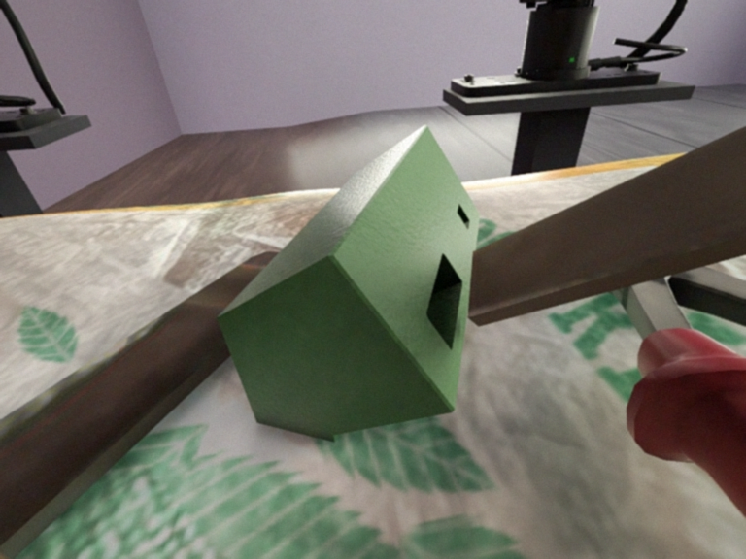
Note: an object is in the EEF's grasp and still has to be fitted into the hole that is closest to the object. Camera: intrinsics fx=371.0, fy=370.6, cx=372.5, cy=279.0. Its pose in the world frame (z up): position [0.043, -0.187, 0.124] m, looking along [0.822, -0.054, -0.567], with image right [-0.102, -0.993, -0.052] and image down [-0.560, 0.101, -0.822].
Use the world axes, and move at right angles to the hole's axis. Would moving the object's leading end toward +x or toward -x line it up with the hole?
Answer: -x

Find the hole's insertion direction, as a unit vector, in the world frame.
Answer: [0.31, 0.77, -0.55]

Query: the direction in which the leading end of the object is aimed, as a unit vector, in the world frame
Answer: [0.45, 0.64, -0.62]

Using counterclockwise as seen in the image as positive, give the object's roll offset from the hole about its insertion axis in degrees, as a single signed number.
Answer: 14.8

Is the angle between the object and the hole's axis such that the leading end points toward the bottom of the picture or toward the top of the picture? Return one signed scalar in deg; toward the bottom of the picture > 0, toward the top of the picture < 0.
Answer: -0.3

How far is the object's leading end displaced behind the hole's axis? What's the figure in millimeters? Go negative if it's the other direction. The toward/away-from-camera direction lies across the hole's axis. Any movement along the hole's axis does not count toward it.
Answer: 5.7

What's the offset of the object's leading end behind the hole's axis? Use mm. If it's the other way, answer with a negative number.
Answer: 5.7

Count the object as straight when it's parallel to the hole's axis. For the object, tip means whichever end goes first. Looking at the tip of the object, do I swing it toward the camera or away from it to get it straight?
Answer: Toward

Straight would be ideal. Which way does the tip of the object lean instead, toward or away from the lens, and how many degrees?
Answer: Away from the lens, 11.5°

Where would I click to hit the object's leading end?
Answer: (473, 287)

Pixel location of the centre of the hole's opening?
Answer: (446, 296)

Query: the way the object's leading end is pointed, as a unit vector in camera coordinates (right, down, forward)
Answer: [-0.65, 0.33, 0.69]

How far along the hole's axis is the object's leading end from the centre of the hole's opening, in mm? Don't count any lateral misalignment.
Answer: 5.2 mm

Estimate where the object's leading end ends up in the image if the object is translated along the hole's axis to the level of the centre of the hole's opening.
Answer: (455, 294)

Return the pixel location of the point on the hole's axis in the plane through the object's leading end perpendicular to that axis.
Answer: (466, 289)
